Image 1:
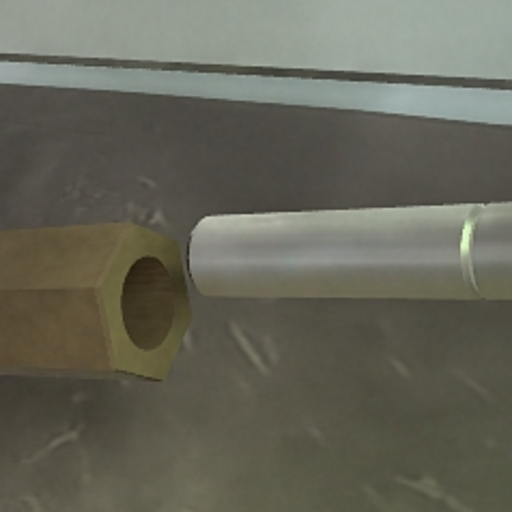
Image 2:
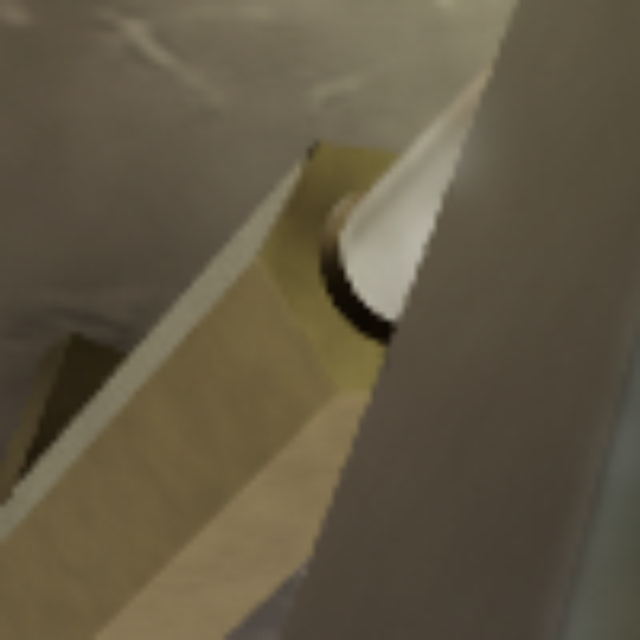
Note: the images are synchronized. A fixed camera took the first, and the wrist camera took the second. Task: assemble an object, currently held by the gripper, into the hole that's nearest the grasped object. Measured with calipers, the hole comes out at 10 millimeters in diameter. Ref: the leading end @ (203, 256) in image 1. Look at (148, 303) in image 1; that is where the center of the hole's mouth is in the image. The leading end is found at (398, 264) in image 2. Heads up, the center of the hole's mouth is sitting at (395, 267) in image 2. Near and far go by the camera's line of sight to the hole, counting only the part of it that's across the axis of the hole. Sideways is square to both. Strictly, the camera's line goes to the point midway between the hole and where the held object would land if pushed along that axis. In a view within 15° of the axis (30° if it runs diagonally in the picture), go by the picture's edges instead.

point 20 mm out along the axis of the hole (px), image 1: (343, 301)
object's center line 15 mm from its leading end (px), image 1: (358, 253)
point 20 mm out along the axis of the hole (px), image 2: (559, 97)
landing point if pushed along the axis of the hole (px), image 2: (348, 316)
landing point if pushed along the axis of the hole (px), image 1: (147, 258)
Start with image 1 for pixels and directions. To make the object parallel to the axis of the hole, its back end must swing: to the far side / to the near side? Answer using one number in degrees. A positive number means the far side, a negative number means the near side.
0
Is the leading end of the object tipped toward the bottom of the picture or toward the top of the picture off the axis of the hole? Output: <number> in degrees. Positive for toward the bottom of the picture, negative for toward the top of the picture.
-1
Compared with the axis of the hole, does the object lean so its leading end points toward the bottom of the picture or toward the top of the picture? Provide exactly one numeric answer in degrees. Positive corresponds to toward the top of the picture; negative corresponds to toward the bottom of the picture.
1
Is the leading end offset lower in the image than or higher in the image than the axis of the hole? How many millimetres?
4.6 mm higher
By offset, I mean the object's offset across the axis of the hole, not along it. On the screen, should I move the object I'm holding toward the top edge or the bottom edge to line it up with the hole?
bottom
